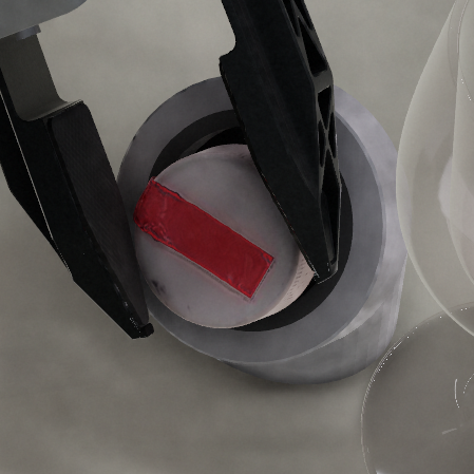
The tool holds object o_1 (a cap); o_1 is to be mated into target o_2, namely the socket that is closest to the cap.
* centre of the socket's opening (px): [246, 220]
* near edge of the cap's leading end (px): [317, 206]
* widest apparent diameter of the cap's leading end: 178 px
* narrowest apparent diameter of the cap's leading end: 163 px
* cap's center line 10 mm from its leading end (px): [222, 238]
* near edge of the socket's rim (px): [330, 192]
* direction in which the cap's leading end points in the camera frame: [0.41, -0.10, 0.91]
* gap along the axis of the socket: 7.7 mm
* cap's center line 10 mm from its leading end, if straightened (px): [221, 237]
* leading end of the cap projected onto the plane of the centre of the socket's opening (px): [250, 228]
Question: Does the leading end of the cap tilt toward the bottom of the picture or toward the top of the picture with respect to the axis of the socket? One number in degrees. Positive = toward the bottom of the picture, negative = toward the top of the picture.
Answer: -1.0
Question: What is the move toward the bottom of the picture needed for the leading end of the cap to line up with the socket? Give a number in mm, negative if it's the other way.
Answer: -2.0
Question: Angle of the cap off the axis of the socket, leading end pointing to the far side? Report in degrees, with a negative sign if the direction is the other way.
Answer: +0.1
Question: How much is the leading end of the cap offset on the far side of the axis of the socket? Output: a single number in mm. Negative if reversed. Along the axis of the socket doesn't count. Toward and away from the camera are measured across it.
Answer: -0.5
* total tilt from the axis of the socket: 1.0°
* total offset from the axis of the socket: 2.0 mm
